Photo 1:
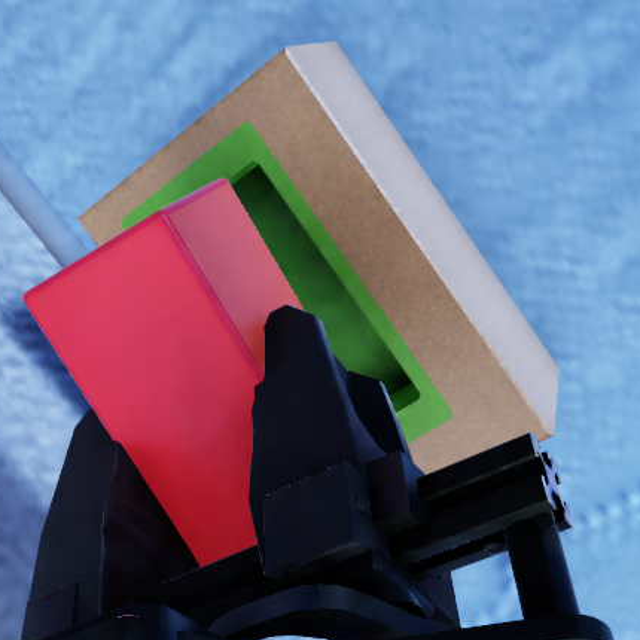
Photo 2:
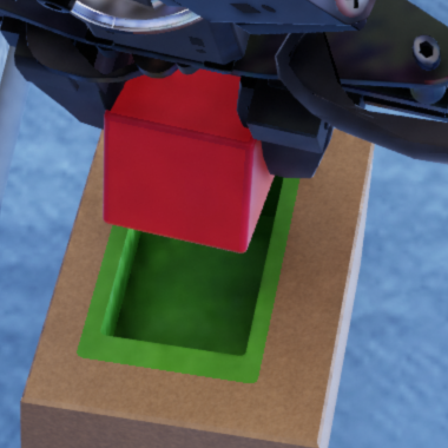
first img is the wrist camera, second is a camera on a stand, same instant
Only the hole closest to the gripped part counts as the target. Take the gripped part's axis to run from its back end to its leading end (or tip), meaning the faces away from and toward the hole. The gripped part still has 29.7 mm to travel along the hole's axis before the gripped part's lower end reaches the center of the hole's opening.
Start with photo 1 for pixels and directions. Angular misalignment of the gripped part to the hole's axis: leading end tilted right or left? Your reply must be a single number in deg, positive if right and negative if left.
-1
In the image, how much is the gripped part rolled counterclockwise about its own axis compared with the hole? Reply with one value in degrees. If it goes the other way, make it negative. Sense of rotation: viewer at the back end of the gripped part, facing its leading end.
-6
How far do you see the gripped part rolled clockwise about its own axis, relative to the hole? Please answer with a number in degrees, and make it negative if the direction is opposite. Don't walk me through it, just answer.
+6
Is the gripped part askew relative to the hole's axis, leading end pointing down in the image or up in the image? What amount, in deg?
1° up
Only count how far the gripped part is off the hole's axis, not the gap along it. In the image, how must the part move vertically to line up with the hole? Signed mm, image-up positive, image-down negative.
-1.6 mm
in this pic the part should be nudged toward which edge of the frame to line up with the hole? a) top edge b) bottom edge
b
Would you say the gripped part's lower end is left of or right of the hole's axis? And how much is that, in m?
0.0013 m right
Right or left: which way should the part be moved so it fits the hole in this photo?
left
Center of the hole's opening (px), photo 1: (284, 317)
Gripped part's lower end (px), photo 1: (246, 354)
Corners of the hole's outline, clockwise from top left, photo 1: (150, 239), (255, 158), (423, 397), (311, 462)
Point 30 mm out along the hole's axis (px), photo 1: (239, 362)
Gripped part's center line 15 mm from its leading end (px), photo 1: (219, 384)
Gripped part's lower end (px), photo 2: (212, 141)
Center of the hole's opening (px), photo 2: (196, 244)
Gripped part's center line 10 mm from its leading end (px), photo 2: (214, 105)
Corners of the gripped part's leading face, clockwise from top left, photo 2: (183, 35), (317, 63), (245, 256), (101, 224)
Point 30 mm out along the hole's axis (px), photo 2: (202, 140)
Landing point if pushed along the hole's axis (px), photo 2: (206, 244)
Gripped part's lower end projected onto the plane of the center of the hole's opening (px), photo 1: (290, 310)
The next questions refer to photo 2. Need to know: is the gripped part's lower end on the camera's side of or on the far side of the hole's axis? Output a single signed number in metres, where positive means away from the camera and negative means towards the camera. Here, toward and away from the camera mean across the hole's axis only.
+0.0002
